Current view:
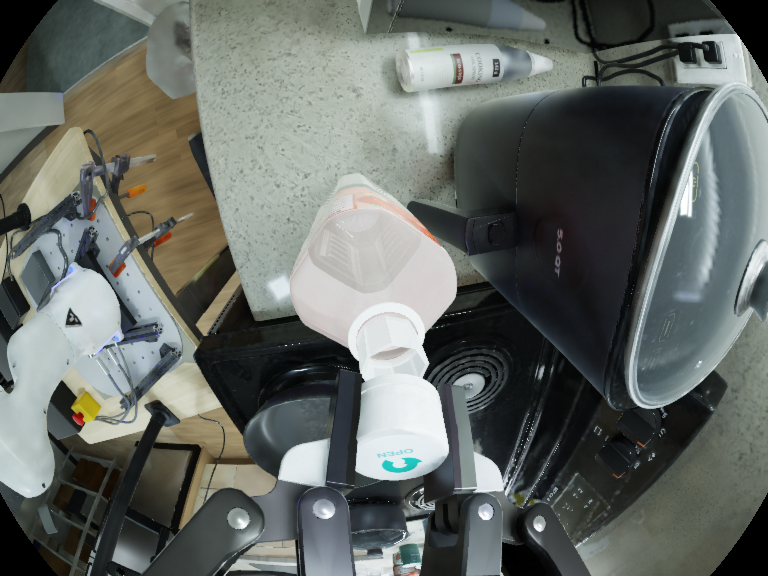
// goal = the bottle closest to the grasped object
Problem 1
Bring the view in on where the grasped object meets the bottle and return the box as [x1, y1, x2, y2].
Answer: [340, 260, 550, 470]
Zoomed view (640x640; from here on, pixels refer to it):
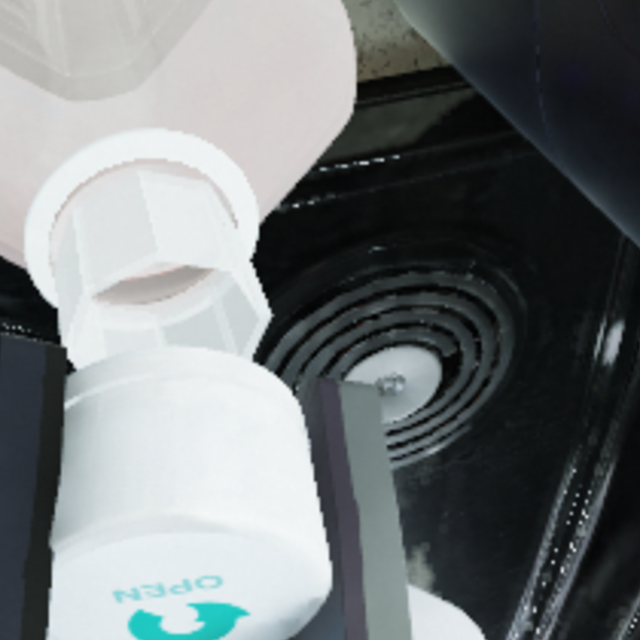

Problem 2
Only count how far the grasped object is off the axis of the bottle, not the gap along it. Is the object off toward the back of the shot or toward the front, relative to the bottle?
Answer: Toward the back

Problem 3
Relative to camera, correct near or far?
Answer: Near

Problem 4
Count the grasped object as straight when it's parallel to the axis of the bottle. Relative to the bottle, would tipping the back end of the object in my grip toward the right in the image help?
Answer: Yes

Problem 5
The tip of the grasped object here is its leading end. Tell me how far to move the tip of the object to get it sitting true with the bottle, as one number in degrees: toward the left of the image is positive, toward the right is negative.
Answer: 4°

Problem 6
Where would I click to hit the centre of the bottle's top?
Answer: [168, 334]

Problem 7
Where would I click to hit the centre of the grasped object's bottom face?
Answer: [165, 444]

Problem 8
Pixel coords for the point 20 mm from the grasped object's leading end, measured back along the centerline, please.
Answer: [181, 596]

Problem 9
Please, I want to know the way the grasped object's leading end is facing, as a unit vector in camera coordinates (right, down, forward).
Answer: [-0.05, -0.45, 0.89]

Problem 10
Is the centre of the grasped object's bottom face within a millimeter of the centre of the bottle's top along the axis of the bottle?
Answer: No

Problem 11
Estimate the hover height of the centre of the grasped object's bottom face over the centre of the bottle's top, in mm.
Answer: 13.4 mm

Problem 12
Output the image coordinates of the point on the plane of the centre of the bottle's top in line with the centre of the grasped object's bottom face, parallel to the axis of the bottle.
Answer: [149, 364]
